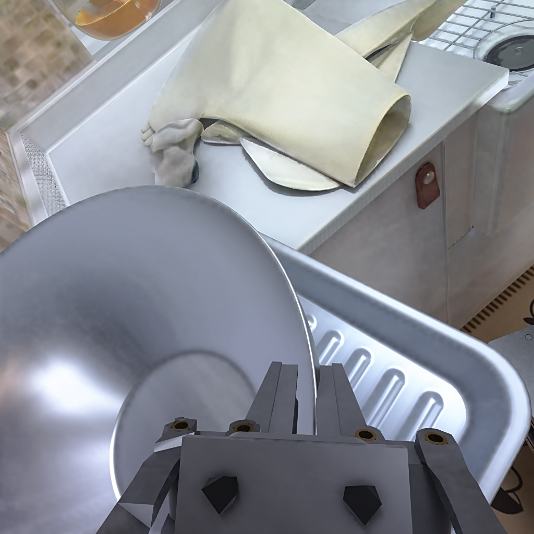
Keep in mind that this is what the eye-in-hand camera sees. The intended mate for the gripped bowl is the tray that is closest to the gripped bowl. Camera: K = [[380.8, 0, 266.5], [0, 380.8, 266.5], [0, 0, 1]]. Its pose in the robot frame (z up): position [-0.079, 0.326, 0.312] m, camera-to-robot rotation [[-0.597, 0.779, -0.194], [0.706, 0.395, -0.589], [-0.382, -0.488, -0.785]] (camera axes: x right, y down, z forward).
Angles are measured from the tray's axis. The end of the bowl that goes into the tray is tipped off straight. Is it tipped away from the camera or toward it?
away

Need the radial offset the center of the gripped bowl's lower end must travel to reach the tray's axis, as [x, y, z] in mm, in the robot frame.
[-32.6, 8.7, 0.0]

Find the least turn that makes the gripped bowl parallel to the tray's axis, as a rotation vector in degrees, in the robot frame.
[3, -2, 0]

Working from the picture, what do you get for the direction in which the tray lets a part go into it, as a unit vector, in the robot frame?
[0.00, 0.00, -1.00]

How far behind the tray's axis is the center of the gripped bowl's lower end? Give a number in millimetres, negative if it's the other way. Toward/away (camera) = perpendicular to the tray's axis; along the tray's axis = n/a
+20.3

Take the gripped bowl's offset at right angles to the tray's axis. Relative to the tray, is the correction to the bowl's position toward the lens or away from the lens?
Toward the lens

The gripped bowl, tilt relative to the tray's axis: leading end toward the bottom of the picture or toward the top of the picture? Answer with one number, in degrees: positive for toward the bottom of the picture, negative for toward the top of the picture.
-2.8

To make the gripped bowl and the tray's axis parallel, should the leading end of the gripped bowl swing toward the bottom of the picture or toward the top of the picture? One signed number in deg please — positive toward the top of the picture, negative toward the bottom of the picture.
-2.8

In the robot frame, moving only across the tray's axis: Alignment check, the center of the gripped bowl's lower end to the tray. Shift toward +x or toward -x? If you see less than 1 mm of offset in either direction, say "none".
-x
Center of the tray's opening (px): (223, 408)
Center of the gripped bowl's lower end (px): (184, 435)
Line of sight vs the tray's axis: 30.7°
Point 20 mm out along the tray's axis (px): (211, 403)
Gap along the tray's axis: 9.8 mm
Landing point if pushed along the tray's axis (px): (191, 436)
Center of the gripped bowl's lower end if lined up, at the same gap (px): (217, 406)
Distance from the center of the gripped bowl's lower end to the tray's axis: 33.8 mm
